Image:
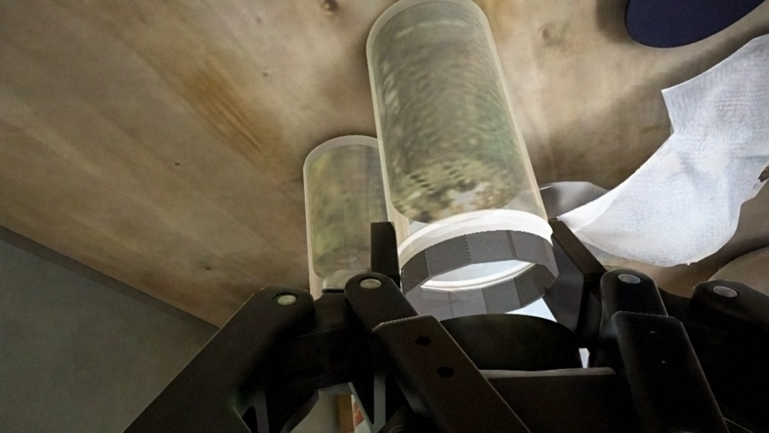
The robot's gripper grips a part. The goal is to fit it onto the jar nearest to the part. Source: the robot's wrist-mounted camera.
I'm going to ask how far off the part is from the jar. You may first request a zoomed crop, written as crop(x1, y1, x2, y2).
crop(250, 63, 620, 433)
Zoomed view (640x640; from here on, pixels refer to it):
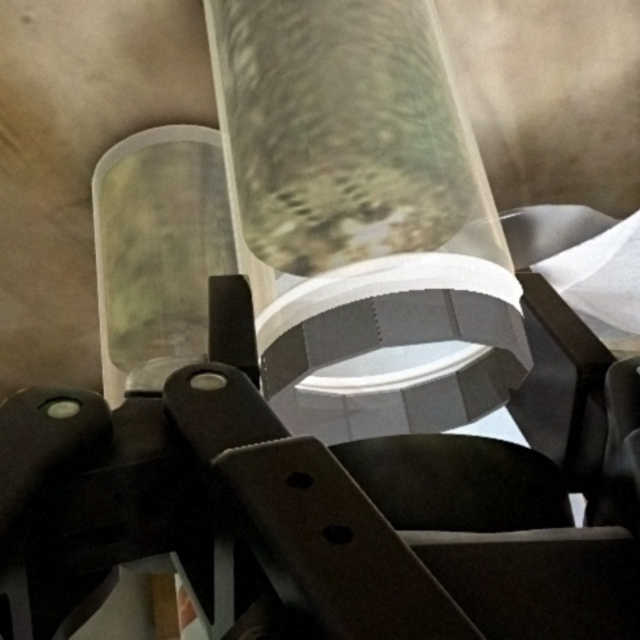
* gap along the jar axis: 17 mm
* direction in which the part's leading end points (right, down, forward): [-0.03, -0.82, 0.57]
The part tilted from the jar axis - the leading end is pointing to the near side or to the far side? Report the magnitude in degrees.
far side, 5°
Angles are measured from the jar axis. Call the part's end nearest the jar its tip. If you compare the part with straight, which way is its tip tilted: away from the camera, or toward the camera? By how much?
Away from the camera, 5 degrees
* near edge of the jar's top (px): (388, 344)
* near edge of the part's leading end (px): (381, 435)
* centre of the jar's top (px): (399, 399)
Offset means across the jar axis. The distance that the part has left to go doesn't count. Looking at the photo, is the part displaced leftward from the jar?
Yes
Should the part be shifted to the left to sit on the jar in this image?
No
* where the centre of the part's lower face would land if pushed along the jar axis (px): (376, 403)
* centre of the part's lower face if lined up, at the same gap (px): (421, 498)
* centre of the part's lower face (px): (397, 502)
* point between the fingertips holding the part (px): (367, 319)
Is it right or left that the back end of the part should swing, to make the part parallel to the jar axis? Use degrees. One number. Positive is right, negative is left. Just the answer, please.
5
